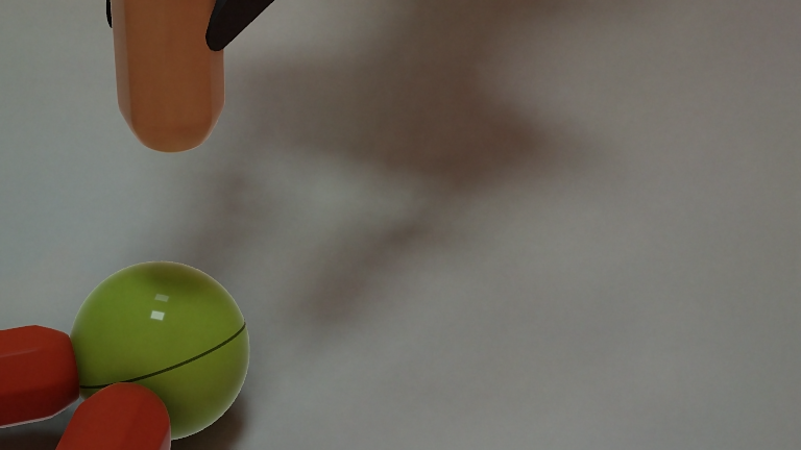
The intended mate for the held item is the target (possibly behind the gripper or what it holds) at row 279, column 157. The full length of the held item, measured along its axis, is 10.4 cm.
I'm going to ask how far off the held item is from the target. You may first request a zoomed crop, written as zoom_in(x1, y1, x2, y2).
zoom_in(80, 50, 380, 350)
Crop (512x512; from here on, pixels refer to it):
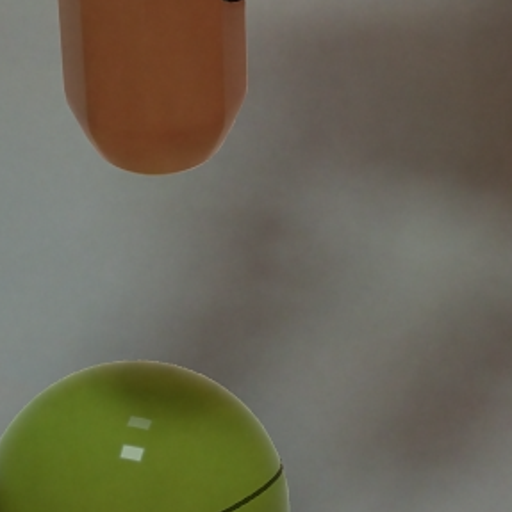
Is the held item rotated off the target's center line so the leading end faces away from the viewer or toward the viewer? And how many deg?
Toward, 1.0°
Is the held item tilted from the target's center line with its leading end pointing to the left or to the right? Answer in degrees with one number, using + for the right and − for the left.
1.1
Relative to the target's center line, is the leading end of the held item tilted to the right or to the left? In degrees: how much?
Right, 1.1°
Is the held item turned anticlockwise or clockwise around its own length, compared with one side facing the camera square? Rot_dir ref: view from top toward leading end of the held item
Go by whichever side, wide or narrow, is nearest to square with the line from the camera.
Anticlockwise
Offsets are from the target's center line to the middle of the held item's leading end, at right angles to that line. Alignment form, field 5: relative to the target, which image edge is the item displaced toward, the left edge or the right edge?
Right edge
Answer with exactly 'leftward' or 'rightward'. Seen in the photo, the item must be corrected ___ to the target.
leftward
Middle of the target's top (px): (131, 391)
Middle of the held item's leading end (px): (168, 352)
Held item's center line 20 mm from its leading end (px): (161, 197)
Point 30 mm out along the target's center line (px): (124, 162)
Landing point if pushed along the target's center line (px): (169, 389)
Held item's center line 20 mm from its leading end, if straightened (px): (165, 199)
